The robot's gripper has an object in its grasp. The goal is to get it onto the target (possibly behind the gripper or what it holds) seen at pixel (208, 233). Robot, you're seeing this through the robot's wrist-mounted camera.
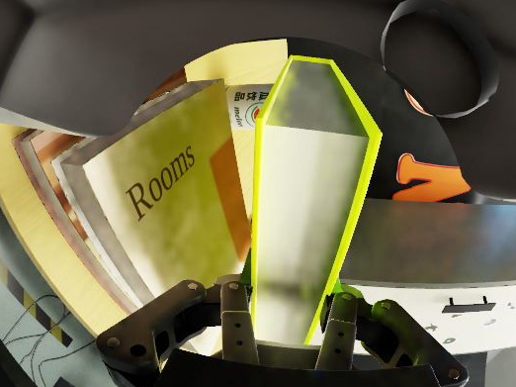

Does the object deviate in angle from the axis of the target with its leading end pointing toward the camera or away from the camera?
Toward

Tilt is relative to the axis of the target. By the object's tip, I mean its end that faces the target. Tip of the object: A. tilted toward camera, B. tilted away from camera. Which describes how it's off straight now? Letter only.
A

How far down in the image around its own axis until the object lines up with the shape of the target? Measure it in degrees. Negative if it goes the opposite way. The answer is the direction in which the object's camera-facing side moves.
1

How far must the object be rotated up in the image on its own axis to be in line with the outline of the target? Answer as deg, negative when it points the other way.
-1

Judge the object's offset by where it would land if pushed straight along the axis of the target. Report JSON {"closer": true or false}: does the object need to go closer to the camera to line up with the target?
{"closer": false}

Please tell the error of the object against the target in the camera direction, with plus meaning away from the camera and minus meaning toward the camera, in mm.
-10.1 mm

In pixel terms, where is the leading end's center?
(269, 222)

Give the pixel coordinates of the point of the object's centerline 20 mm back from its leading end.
(293, 225)

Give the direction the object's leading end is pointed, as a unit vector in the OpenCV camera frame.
[-0.99, -0.12, 0.04]

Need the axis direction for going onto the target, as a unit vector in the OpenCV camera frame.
[-0.97, -0.06, 0.25]

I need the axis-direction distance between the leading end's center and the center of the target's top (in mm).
58.7

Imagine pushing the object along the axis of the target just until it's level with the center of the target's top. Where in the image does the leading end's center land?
(206, 213)

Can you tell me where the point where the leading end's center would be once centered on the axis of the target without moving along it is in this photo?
(269, 243)
